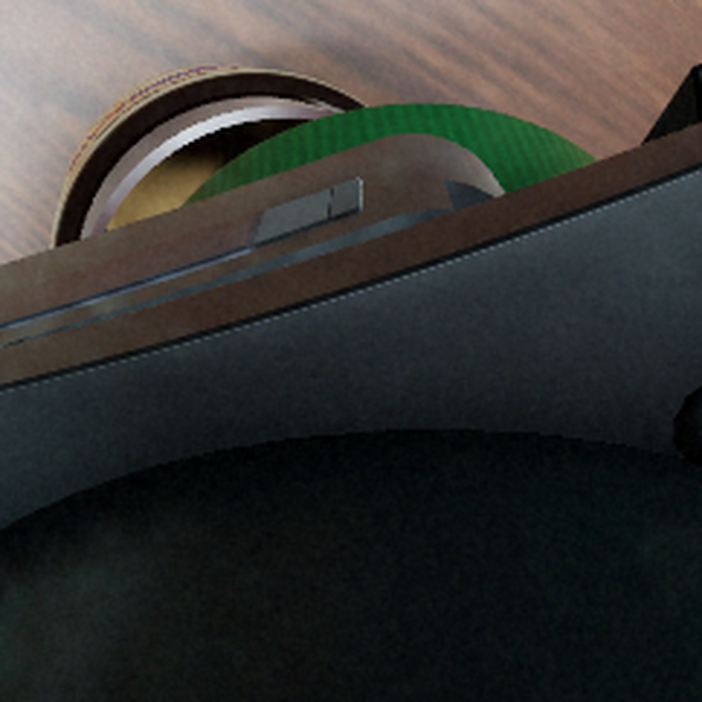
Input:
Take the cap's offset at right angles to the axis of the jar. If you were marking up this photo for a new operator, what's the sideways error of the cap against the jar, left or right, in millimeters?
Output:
Right, 10.8 mm
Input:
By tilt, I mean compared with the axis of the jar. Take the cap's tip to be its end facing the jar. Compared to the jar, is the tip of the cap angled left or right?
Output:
Right.
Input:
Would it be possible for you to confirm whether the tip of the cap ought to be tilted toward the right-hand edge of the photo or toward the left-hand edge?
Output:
It ought to be tilted toward the left-hand edge.
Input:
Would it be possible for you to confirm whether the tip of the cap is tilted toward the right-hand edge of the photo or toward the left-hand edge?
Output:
It is tilted toward the right-hand edge.
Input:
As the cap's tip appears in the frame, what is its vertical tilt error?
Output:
Tip tilted up
